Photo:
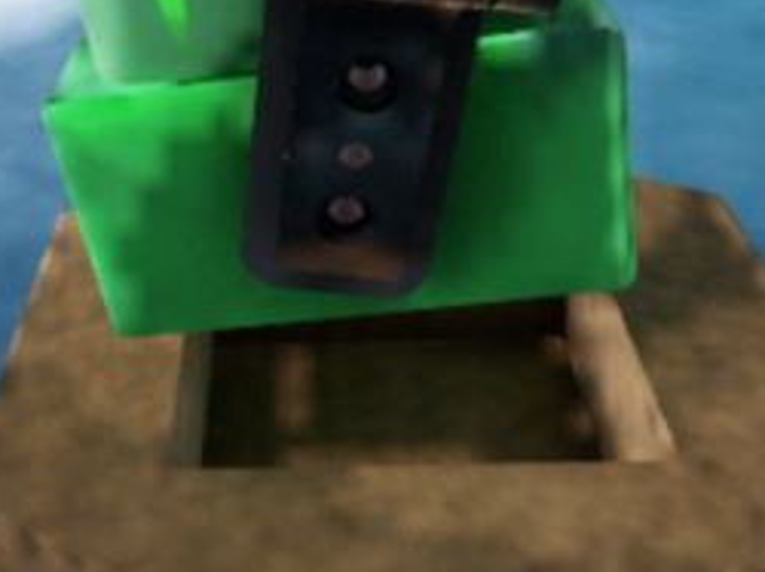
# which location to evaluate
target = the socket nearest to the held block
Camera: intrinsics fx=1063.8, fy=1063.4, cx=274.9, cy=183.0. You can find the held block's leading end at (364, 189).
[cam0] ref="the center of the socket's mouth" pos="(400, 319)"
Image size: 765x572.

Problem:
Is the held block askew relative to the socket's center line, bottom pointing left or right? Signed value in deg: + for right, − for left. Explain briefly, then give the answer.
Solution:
Bottom at (364, 189)
10 mm back along its center line: (355, 132)
If it were straight, that would be at (364, 131)
The difference has a component of 9.0 px left
At about 6.81 px/mm, that's 9.0 / 6.81 = 1.3 mm
Its rear end leans asin(1.3 / 10) = 7° that way, so its bottom points right
Answer: 7
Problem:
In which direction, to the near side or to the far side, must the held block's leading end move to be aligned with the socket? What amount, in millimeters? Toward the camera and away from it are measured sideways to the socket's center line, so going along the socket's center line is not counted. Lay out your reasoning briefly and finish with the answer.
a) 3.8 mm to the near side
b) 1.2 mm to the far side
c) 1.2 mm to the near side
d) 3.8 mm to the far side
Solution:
Bottom at (364, 189), socket at (400, 319)
Gap along the axis ≈ 21.6 mm
Pushed straight in, it lands at (365, 304)
Its miss has a component of 14.5 px to the far side
Scale that way ≈ 3.81 px/mm
Offset = 14.5 / 3.81 = 3.8 mm
Answer: a
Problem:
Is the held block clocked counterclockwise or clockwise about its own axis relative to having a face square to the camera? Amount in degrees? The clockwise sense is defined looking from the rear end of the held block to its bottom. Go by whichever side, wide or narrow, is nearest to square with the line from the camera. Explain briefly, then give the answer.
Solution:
Across its bottom, its midline runs from (151, 215) to (592, 162)
Square to the camera, that would run from (148, 225) to (587, 153)
So it's rolled about 5° clockwise
Answer: 5 deg clockwise
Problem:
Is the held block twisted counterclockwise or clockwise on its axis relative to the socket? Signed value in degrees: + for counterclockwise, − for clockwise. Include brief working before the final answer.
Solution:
Across its bottom, its midline runs from (151, 215) to (592, 162)
Matched to the socket, that would run from (149, 221) to (590, 157)
So it's rolled about 3° clockwise
Answer: -3
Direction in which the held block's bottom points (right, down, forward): [0.18, 0.85, 0.50]
